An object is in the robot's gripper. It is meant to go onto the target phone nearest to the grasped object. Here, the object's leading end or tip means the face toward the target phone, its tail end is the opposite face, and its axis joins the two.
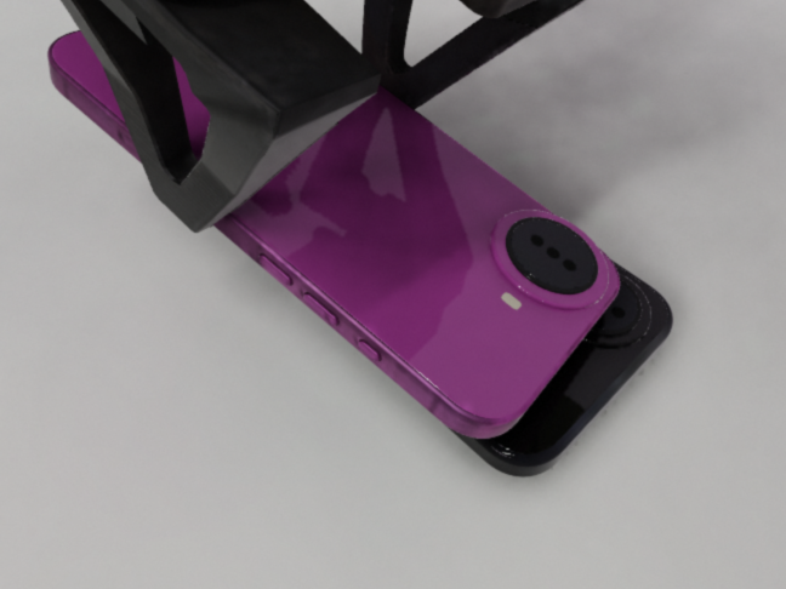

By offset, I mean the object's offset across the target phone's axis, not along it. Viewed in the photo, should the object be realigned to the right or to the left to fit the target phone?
Right

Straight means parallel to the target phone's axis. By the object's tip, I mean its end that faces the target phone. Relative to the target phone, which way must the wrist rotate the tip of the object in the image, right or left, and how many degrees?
Right, 14 degrees

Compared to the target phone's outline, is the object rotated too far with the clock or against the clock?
against

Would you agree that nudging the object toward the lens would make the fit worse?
Yes
